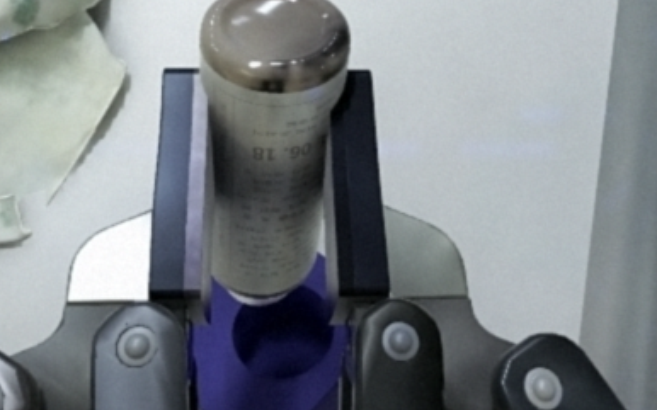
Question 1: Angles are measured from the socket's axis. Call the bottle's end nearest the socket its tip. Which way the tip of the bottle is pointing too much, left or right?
It points too much to the left.

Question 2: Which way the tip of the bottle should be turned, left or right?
It should be turned to the right.

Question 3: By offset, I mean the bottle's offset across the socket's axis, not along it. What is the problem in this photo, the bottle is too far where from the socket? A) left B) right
A

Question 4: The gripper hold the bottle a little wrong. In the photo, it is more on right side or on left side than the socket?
Left side

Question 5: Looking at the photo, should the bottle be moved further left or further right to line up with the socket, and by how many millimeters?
Further right, 2.4 mm

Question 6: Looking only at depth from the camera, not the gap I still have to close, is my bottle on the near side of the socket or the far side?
It's on the far side.
